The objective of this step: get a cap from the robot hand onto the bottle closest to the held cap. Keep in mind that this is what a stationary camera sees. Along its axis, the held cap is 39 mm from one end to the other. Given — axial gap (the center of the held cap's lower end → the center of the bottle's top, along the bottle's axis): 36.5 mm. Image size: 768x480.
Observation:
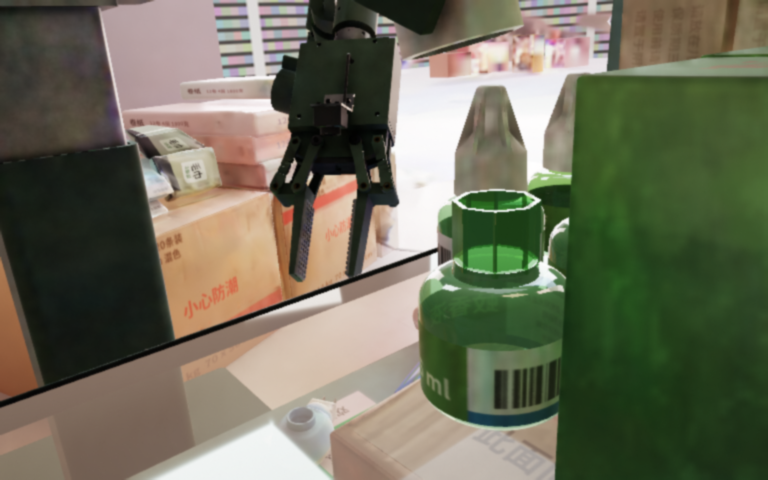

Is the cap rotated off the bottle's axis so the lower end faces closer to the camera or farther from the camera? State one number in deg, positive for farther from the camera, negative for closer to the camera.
-3

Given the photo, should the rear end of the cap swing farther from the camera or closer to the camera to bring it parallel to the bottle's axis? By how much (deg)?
3° closer

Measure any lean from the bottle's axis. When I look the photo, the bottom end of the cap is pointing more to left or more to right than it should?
right

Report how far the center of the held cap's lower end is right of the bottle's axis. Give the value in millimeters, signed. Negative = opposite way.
-7.8

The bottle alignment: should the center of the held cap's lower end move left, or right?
Right

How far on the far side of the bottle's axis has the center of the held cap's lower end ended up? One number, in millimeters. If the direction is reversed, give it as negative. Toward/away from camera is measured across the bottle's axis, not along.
-4.2

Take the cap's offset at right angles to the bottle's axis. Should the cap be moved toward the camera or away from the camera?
away from the camera
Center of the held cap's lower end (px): [462, 45]
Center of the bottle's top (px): [495, 200]
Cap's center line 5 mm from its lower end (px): [456, 21]
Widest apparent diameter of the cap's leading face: 126 px
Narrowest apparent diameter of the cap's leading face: 7 px
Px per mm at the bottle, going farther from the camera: 1.1
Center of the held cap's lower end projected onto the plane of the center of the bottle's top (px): [463, 205]
